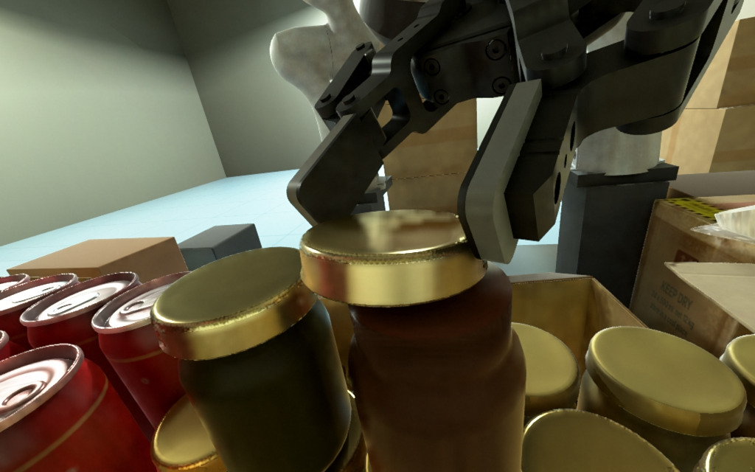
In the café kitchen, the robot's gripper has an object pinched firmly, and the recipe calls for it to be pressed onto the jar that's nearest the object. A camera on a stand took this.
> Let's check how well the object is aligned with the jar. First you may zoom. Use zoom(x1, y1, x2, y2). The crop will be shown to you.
zoom(230, 30, 660, 460)
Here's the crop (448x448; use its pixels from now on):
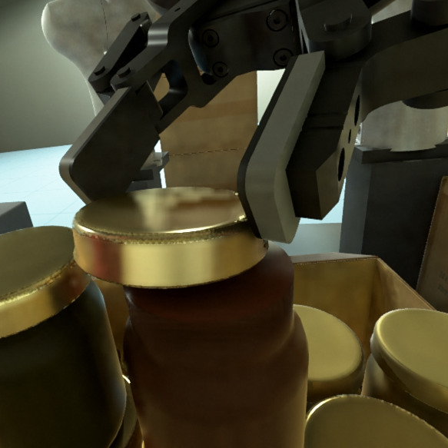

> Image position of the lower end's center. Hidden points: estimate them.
(169, 241)

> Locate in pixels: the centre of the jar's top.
(203, 263)

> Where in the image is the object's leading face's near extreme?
(169, 289)

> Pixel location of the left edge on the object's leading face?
(77, 245)

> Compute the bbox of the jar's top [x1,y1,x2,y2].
[122, 227, 295, 322]

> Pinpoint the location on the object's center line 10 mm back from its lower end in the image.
(167, 206)

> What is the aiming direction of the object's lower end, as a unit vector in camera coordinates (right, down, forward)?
[0.07, 0.96, 0.27]

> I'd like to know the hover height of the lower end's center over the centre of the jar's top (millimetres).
4.6

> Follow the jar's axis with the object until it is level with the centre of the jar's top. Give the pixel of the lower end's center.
(171, 256)

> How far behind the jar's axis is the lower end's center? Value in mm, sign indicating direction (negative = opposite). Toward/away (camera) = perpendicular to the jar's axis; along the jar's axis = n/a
5.5

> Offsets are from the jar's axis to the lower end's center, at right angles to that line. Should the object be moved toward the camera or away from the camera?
toward the camera

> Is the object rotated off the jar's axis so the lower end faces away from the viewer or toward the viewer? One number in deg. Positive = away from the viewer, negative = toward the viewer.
-6

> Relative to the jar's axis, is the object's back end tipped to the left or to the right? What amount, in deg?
4° right

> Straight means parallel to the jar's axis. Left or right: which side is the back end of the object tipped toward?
Right
